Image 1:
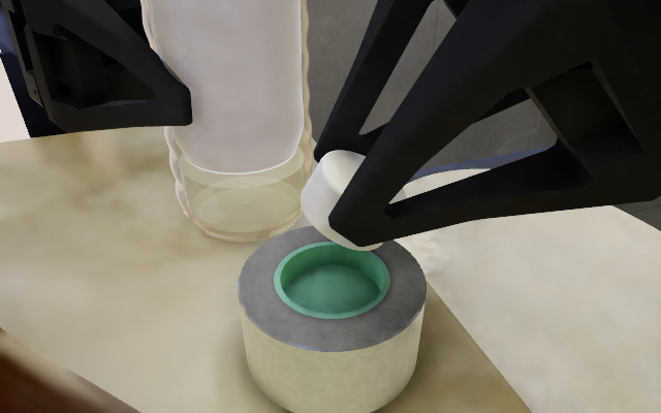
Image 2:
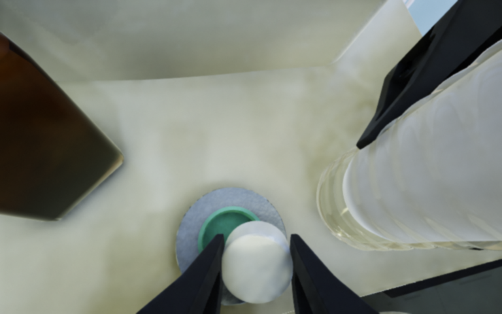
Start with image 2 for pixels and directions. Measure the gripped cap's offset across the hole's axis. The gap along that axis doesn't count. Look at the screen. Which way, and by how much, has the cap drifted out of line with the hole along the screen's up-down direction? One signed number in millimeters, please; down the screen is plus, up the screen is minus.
+5 mm

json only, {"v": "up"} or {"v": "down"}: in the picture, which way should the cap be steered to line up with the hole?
{"v": "up"}

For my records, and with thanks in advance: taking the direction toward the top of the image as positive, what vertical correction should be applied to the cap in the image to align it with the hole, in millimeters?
+5 mm

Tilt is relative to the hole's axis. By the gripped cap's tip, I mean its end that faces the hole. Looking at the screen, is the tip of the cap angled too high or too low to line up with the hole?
Too high

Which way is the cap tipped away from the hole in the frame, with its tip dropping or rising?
rising

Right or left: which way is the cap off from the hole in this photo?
It's off to the right.

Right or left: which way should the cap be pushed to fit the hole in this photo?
It should be pushed to the left.

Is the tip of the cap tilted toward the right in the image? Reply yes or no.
yes

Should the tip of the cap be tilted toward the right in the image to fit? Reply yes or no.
no
